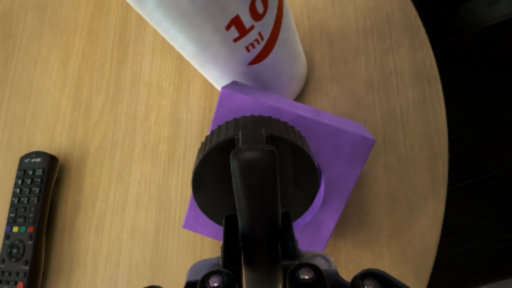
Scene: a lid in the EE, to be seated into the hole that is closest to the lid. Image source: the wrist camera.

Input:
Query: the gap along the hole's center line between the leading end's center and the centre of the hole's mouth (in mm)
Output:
19 mm

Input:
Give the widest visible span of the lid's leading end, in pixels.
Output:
117 px

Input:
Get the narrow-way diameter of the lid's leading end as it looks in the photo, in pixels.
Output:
95 px

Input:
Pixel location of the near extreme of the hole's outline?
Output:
(283,138)

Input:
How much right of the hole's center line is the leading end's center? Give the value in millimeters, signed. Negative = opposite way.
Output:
-13

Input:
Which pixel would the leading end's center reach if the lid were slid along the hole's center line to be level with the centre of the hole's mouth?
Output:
(258,155)

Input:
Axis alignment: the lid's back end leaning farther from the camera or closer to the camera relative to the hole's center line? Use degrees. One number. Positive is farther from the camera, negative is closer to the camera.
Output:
12

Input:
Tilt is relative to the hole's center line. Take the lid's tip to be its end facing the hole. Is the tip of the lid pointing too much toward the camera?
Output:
Yes

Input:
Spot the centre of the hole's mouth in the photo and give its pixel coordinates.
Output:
(270,187)

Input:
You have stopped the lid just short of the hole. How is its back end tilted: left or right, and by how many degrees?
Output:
Right, 12°

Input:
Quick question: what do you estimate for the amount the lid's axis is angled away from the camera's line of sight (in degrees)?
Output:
36°

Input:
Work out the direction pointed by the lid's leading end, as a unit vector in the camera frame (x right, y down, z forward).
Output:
[-0.04, -0.52, 0.85]

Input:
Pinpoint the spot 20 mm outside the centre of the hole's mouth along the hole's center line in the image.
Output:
(268,201)

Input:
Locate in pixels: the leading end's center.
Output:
(254,166)

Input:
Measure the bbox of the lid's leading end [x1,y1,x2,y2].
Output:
[196, 114, 312, 209]

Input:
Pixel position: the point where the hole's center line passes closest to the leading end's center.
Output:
(268,200)

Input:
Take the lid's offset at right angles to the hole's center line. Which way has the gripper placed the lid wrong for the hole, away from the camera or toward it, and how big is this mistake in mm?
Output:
Toward the camera, 20 mm.

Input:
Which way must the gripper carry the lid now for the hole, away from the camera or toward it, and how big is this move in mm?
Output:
Away from the camera, 20 mm.

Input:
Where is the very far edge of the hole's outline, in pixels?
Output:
(258,231)

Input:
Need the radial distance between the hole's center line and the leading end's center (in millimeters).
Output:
23 mm
